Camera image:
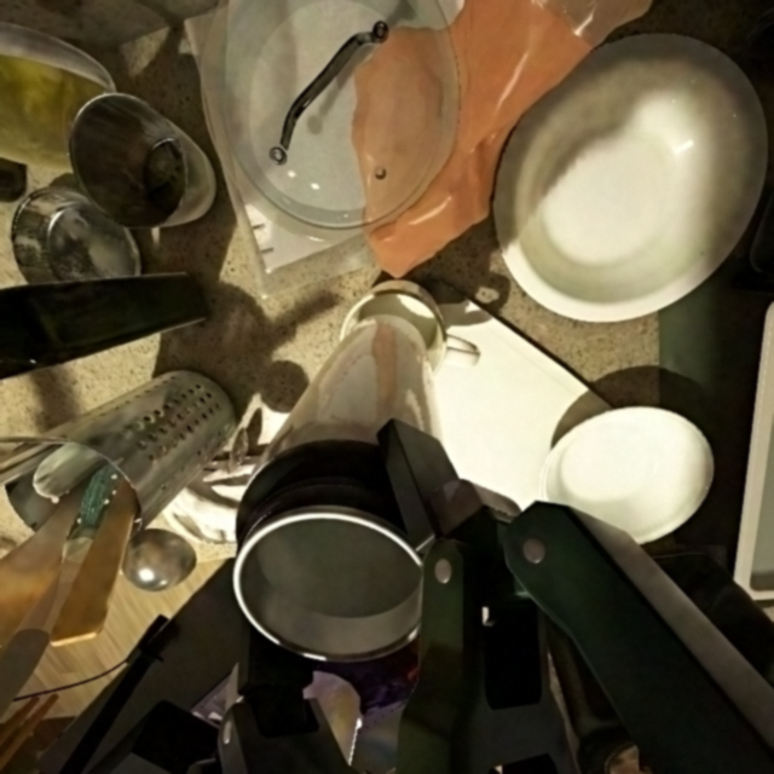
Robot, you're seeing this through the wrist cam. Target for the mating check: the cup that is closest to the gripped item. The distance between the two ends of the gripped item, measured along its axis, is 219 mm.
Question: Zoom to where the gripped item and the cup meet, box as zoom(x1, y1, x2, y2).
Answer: zoom(180, 270, 550, 640)
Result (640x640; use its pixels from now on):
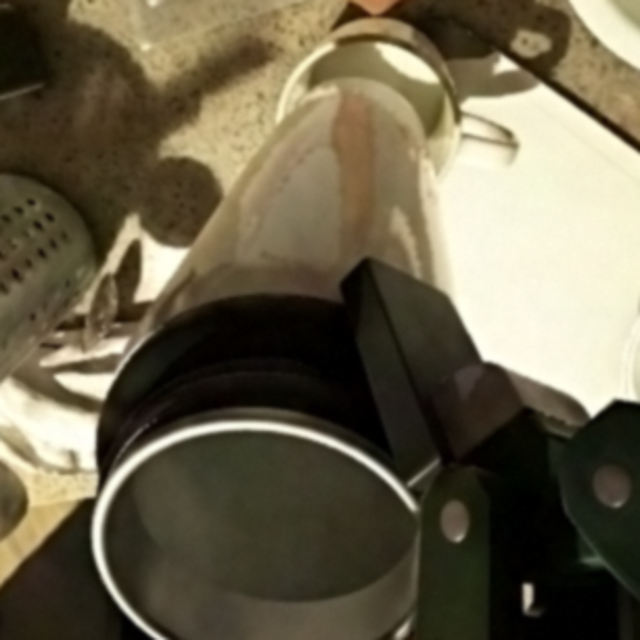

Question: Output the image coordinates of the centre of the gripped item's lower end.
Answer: (352, 151)

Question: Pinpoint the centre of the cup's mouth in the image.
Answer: (368, 129)

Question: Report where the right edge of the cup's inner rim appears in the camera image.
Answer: (454, 130)

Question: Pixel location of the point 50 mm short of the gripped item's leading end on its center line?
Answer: (344, 188)

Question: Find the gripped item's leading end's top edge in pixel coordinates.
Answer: (351, 77)

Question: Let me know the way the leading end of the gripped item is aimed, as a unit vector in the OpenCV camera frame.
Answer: [0.05, -0.36, 0.93]

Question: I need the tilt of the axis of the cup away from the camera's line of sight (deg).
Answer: 13.7°

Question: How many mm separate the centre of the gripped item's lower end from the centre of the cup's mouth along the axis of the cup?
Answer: Can't tell exactly from nearly end-on: probably 0 to 32 mm. A side view would help.

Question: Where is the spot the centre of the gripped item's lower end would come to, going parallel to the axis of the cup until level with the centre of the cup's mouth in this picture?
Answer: (356, 137)

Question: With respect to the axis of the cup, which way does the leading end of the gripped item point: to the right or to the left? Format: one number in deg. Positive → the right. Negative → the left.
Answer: -0.8

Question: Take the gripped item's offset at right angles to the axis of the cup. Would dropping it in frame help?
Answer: No

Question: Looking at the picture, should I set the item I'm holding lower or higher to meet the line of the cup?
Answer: higher

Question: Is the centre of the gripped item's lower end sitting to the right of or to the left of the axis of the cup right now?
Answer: Left

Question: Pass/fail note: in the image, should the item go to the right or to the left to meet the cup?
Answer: To the right

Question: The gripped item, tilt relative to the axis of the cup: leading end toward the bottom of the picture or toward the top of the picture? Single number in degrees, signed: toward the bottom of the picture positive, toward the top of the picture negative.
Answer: -1.1

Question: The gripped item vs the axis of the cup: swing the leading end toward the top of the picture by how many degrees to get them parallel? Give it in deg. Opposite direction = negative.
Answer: -1.1
